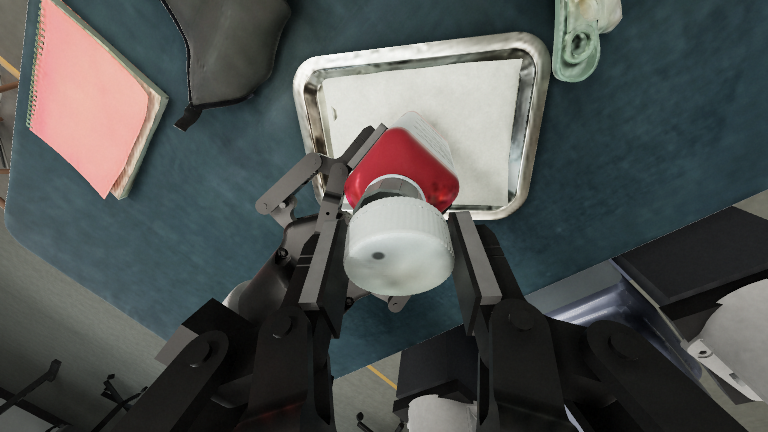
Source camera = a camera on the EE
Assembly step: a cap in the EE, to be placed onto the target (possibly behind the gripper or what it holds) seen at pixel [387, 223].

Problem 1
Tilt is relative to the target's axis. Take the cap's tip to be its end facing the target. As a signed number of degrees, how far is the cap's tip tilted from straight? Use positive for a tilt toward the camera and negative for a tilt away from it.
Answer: +15°
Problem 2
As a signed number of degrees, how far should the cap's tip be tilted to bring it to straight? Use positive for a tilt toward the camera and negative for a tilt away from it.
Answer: -15°
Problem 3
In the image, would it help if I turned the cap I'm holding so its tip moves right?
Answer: Yes
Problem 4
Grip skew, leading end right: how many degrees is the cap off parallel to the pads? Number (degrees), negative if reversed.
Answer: -1
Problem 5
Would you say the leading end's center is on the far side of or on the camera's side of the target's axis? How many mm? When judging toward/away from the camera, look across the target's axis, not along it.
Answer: Camera's side, 4.6 mm
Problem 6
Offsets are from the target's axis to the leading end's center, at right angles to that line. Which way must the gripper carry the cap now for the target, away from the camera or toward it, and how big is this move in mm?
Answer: Away from the camera, 4.6 mm.
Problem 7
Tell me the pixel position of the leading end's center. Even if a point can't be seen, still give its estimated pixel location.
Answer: x=397, y=233
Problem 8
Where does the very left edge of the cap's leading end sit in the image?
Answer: x=347, y=227
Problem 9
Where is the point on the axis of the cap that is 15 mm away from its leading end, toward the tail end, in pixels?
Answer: x=398, y=264
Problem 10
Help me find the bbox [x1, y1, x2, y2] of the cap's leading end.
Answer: [347, 195, 447, 262]
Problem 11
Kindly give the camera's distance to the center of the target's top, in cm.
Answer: 11.9 cm
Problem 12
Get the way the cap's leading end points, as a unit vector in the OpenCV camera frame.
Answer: [0.00, -0.70, 0.72]
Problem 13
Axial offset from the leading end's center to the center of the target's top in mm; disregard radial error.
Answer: 13.8 mm
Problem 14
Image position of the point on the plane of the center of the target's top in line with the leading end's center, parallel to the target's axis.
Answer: x=401, y=218
